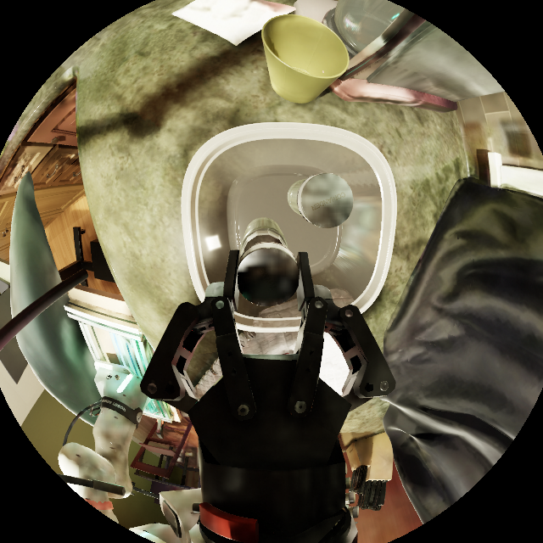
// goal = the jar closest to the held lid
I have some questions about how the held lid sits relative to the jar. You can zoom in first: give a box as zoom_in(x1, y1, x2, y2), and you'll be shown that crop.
zoom_in(190, 190, 310, 310)
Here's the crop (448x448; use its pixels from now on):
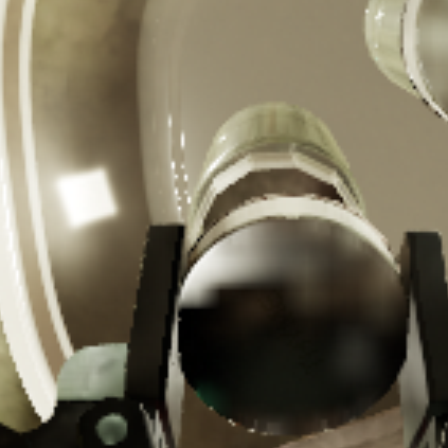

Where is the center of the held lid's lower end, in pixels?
(290, 304)

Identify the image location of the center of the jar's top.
(279, 246)

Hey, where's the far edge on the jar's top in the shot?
(286, 328)

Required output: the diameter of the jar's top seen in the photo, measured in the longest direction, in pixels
175 px

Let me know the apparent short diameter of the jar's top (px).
165 px

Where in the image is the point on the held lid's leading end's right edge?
(404, 295)

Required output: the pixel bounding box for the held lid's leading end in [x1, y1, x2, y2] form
[177, 192, 404, 405]

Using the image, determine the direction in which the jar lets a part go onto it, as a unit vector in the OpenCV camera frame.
[-0.05, -0.38, 0.92]

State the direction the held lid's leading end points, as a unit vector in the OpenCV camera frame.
[-0.04, -0.35, 0.93]

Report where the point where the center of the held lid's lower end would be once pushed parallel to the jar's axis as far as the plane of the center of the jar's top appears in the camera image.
(287, 275)

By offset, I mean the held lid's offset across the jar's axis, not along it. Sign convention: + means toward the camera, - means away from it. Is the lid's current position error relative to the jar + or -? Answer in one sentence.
The error is -.

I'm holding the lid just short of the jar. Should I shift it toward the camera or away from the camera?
I should shift it toward the camera.

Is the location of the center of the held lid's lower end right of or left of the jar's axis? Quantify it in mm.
Right, 1.4 mm

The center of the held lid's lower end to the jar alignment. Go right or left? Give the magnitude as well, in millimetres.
Left, 1.4 mm
